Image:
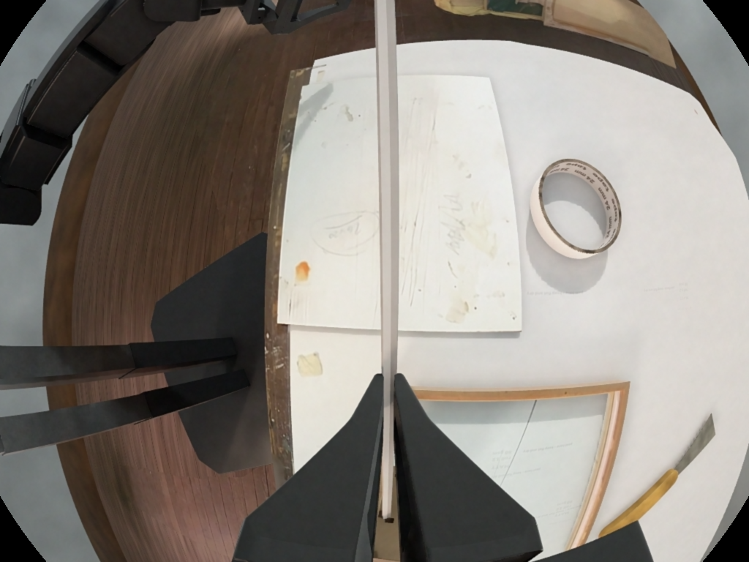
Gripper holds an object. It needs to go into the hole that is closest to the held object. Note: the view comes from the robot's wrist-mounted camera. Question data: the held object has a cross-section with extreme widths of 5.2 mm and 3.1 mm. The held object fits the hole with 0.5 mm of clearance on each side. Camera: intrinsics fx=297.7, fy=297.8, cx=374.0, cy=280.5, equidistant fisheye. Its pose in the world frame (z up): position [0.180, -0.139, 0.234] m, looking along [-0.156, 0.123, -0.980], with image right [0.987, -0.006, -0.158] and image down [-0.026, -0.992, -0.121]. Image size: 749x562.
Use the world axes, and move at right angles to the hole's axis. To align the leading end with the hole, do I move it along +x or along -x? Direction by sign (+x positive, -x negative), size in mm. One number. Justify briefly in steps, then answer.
Move right ≈ 1.8 mm, along [0.99, -0.01, -0.10]
Move farther from the camera ≈ -3.0 mm, along [-0.08, 0.51, -0.86]
x: 1.8 × 0.99 + -3.0 × -0.08 = 2.0 mm
Final answer: +2.0
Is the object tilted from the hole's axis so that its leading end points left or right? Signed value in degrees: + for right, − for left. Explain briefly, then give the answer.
Leading end at (386, 516)
50 mm back along its center line: (387, 484)
If it were straight, that would be at (387, 486)
The difference has a component of 0.1 px right
At about 1.84 px/mm, that's 0.1 / 1.84 = 0.1 mm
Its tail end leans asin(0.1 / 50) = 0° that way
Final answer: 0
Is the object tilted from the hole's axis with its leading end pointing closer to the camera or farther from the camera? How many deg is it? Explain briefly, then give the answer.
Leading end at (386, 516)
50 mm back along its center line: (387, 484)
If it were straight, that would be at (387, 486)
The difference has a component of 1.2 px farther from the camera
At about 1.51 px/mm, that's 1.2 / 1.51 = 0.8 mm
Its tail end leans asin(0.8 / 50) = 1° that way, so its leading end points closer to the camera
Final answer: 1° closer
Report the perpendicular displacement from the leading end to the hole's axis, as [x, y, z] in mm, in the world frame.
[2.1, -1.6, 2.4]
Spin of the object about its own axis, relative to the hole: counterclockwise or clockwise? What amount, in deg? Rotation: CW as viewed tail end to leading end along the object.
Unclear from this view: somewhere between 15° counterclockwise and 51° counterclockwise. I'd look again from closer, or from another side.
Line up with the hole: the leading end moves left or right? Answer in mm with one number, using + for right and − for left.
+1.8
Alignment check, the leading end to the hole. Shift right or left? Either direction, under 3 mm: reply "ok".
ok
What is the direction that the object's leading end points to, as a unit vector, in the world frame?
[-0.06, -0.87, -0.50]
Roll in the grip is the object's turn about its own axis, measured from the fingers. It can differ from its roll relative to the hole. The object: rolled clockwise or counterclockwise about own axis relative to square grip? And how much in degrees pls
Unclear from this view: probably between 10° counterclockwise and 46° counterclockwise. A closer look or another angle would help.
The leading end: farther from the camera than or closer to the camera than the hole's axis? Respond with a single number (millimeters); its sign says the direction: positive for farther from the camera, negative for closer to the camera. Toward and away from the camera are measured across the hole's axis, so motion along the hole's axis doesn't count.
+3.0
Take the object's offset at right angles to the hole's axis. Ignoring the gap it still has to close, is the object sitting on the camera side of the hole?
No
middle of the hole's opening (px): (389, 520)
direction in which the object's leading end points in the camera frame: [0.02, 0.92, 0.39]
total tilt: 1°
